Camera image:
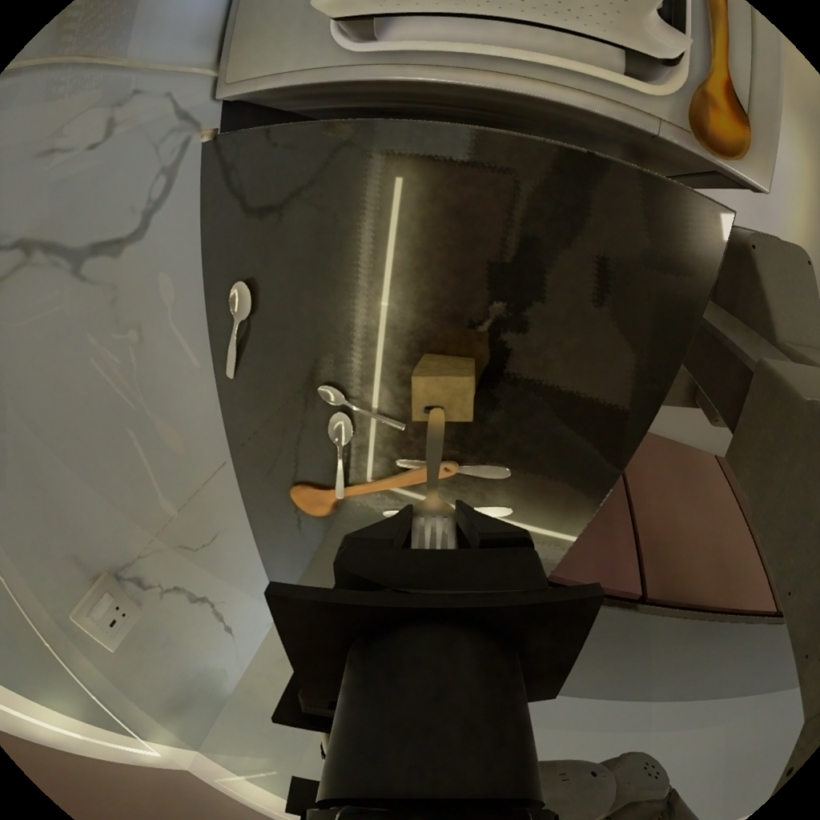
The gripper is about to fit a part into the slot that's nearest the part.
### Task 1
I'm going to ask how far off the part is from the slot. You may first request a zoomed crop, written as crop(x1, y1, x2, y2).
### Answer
crop(390, 360, 490, 460)
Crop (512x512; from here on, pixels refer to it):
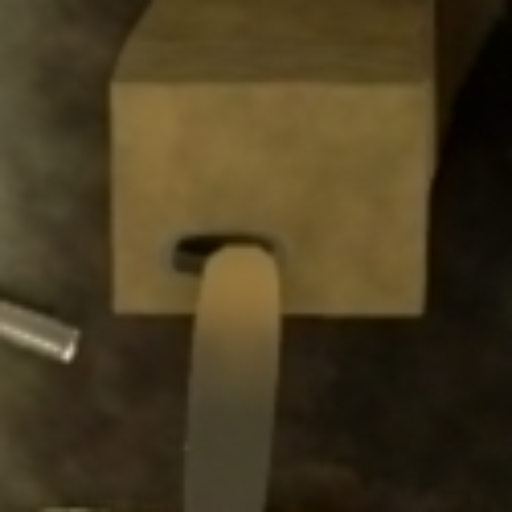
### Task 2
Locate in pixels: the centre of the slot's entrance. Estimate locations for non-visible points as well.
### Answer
[223, 256]
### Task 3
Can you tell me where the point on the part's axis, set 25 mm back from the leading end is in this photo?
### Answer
[239, 329]
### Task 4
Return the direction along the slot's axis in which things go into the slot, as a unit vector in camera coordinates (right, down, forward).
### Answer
[0.08, -0.30, 0.95]
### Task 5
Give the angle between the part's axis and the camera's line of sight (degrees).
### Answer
30°
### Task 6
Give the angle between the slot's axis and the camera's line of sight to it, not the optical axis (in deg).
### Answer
18°
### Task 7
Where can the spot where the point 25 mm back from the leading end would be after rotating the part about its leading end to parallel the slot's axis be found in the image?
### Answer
[240, 297]
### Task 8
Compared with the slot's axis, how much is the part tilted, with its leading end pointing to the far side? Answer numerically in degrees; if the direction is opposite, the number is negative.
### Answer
-13
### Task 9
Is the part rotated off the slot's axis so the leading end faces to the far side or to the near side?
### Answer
near side
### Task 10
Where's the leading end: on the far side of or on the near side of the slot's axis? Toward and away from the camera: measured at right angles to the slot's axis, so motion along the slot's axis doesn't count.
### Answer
near side
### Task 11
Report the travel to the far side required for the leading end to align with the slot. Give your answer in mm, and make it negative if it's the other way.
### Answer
+3.2
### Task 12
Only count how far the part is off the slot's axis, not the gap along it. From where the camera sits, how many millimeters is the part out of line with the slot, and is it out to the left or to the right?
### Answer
3.0 mm, to the right
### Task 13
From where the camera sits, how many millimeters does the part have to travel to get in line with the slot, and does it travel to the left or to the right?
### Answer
3.0 mm, to the left
